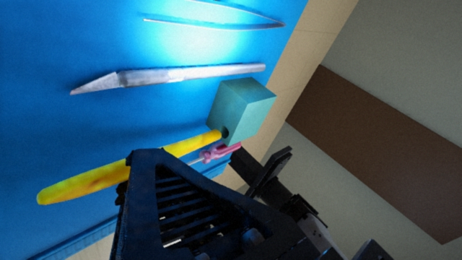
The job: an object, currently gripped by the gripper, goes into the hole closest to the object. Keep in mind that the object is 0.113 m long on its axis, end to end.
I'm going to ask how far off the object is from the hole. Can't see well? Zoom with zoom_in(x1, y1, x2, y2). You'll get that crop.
zoom_in(160, 80, 260, 180)
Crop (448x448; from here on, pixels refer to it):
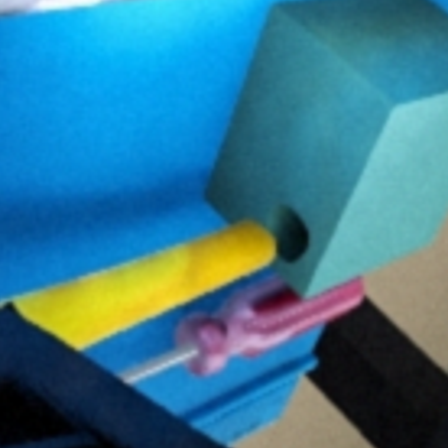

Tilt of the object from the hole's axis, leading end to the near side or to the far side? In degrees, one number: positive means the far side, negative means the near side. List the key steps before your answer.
If it were straight, the object would be seen about 49° from end-on
It's seen about 39° from end-on
Its tail end leans 49 - 39 = 10° to the near side, so its leading end points to the far side
Answer: 10

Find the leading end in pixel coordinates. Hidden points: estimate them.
(261, 241)

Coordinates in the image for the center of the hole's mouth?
(286, 233)

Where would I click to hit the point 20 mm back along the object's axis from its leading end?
(188, 269)

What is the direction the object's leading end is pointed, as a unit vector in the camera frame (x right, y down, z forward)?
[0.54, -0.21, 0.82]

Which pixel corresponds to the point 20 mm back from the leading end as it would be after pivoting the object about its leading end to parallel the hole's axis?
(173, 273)

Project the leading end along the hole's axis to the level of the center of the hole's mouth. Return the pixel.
(286, 231)
